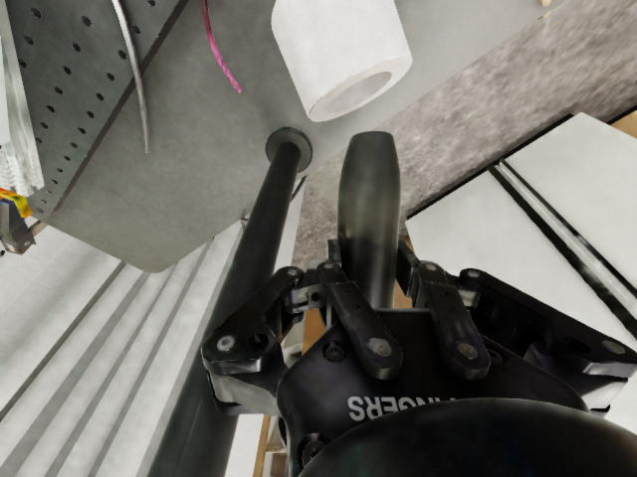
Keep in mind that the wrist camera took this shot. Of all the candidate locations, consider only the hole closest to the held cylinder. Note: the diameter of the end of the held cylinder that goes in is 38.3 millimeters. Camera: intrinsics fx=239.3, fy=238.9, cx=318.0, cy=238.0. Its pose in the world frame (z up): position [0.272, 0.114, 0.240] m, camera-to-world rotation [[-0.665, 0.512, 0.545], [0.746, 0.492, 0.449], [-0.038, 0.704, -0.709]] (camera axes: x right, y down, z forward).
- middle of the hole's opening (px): (357, 94)
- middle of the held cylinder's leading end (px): (371, 135)
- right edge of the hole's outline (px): (392, 75)
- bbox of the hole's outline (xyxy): [326, 71, 391, 113]
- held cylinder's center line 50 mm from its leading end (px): (367, 217)
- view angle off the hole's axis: 75°
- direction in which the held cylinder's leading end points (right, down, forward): [0.01, -0.98, -0.17]
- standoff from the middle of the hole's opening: 25 mm
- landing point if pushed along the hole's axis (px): (356, 93)

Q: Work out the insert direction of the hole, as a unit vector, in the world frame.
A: [-0.29, -0.82, -0.49]

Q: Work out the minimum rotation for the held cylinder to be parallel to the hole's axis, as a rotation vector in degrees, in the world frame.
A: [-12, -8, 20]

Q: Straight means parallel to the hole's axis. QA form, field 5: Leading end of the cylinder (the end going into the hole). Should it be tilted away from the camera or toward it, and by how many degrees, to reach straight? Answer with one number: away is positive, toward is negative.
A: -8°

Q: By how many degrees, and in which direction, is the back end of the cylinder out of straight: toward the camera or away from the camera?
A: 8°, toward the camera

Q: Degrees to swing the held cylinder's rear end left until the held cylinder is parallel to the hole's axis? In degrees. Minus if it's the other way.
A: -23

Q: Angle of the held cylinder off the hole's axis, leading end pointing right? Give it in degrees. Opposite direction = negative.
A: 23

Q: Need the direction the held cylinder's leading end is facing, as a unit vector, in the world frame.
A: [-0.61, -0.56, -0.57]

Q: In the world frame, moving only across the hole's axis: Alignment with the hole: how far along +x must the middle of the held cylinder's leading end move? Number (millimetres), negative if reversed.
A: 0

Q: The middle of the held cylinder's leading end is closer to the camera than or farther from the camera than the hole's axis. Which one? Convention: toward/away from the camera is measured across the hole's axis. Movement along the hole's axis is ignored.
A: closer
